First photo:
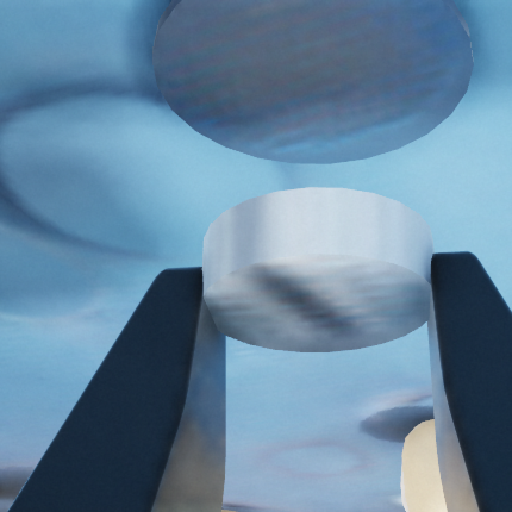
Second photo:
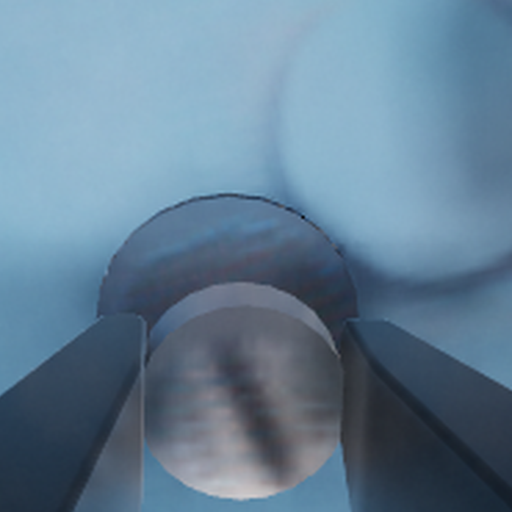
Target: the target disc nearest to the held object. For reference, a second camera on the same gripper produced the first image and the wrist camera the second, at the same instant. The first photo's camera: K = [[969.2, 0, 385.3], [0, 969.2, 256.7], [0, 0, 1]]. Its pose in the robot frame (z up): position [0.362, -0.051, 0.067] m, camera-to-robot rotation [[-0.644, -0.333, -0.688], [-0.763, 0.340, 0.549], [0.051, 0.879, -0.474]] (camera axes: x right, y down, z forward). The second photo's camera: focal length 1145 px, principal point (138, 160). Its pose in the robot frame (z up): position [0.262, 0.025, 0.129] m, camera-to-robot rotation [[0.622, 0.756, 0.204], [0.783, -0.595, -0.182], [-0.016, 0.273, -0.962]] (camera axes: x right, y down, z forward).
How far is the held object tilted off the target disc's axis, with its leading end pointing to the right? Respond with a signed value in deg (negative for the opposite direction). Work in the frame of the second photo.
0
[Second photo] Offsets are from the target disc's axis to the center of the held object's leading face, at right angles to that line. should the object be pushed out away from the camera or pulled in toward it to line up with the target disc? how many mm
pushed out away from the camera, 1.8 mm
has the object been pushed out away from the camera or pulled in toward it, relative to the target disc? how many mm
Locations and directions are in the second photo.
pulled in toward the camera, 1.8 mm
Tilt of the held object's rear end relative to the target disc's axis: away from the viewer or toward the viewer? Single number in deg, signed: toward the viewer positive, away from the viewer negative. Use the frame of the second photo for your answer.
1
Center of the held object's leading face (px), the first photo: (319, 247)
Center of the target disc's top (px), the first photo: (314, 76)
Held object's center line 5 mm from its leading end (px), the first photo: (320, 298)
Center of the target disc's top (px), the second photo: (227, 322)
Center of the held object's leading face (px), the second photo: (238, 377)
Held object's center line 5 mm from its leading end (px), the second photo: (242, 400)
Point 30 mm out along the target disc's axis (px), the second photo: (247, 460)
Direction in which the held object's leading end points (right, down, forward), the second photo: [0.01, -0.26, 0.97]
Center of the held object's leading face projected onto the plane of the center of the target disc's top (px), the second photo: (228, 307)
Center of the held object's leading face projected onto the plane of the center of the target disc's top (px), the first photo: (315, 88)
